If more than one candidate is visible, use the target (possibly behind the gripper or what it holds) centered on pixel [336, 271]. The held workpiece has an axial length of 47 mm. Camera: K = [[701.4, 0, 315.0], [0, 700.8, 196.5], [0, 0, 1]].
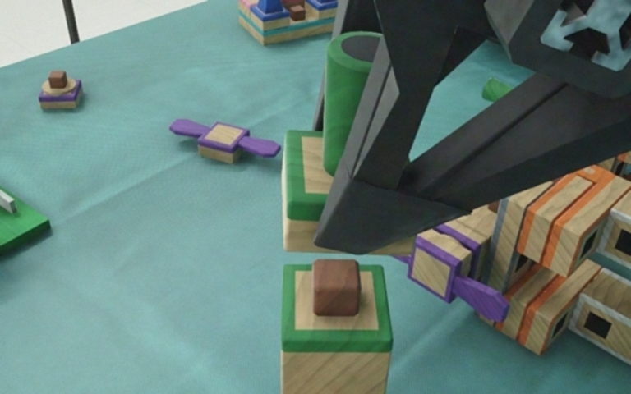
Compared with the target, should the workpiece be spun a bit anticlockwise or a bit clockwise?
clockwise

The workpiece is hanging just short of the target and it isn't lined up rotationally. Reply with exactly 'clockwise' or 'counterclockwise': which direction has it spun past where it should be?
counterclockwise

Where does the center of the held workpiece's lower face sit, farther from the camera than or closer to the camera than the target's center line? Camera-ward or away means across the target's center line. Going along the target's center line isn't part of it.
Closer

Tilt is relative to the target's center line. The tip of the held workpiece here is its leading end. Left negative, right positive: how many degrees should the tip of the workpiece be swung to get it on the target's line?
4°

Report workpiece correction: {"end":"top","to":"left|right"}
{"end":"top","to":"left"}

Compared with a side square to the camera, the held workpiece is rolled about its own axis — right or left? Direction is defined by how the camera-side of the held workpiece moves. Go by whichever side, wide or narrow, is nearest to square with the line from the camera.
Right

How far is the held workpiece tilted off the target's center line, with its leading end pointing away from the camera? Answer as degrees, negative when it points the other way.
-1

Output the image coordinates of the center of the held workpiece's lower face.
[343, 215]

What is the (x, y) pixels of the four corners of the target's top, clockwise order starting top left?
[314, 256], [357, 256], [360, 287], [315, 287]

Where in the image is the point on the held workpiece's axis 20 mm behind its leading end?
[353, 151]

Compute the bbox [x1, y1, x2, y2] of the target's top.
[314, 256, 360, 287]

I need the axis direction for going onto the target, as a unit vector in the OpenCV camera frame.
[-0.03, 0.79, 0.62]

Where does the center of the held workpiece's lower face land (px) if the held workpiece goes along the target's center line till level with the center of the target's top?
[338, 282]

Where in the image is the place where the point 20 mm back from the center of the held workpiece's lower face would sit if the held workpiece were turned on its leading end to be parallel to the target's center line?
[347, 151]
